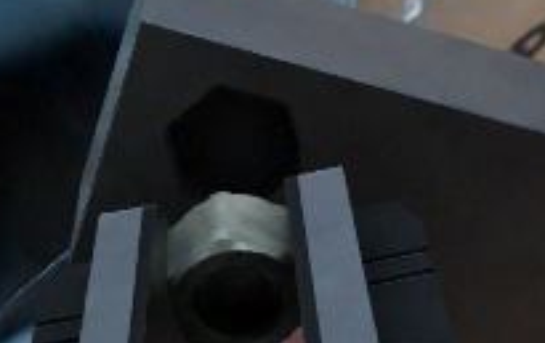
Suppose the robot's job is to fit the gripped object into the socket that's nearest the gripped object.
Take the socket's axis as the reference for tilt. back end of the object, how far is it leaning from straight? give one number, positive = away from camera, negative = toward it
+4°

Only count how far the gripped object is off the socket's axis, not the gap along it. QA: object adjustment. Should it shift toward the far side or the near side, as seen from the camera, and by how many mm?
Far side, 2 mm

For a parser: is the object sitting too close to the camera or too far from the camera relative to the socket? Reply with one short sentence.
It is too close to the camera.

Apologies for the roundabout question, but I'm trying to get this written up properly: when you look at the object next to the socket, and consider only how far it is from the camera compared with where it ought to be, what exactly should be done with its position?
Move it farther from the camera
